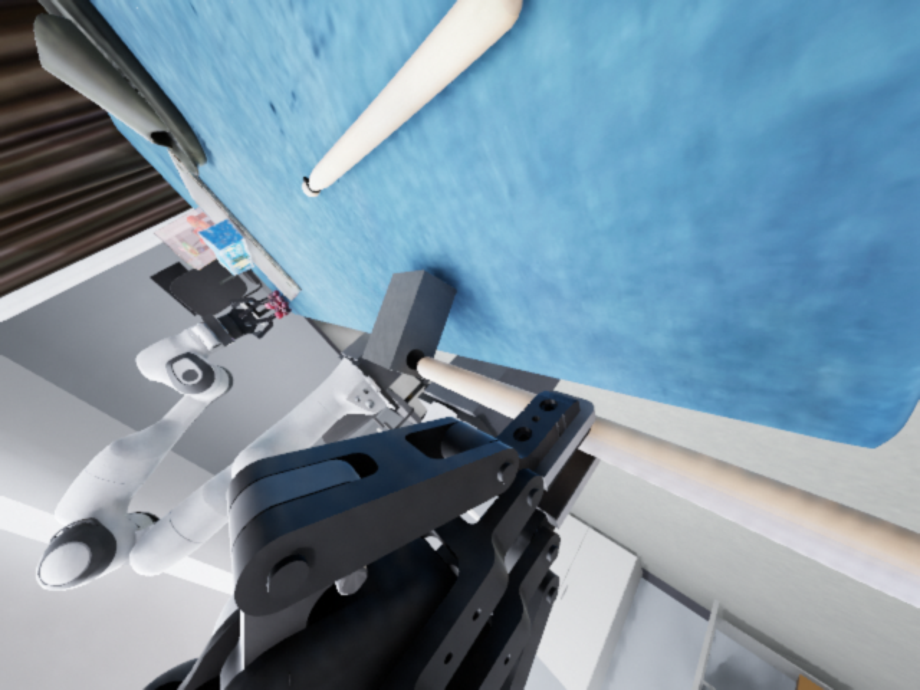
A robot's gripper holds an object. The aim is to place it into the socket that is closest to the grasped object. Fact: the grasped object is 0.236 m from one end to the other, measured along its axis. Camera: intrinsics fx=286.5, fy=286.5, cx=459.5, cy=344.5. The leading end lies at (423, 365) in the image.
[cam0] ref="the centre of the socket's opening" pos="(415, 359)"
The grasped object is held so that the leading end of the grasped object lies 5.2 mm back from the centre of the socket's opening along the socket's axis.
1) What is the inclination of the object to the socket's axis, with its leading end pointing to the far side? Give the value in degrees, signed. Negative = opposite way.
0

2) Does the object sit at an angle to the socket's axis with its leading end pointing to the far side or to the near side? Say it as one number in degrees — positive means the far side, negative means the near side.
0

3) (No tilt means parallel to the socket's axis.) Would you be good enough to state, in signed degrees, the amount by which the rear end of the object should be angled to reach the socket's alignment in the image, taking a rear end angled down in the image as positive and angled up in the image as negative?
-2°

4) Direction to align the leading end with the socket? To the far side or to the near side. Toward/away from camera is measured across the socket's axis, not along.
near side
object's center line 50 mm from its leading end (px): (468, 383)
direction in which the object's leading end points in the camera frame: [-0.63, -0.16, 0.76]
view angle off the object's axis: 35°
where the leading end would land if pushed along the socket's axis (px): (419, 364)
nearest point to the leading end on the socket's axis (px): (419, 360)
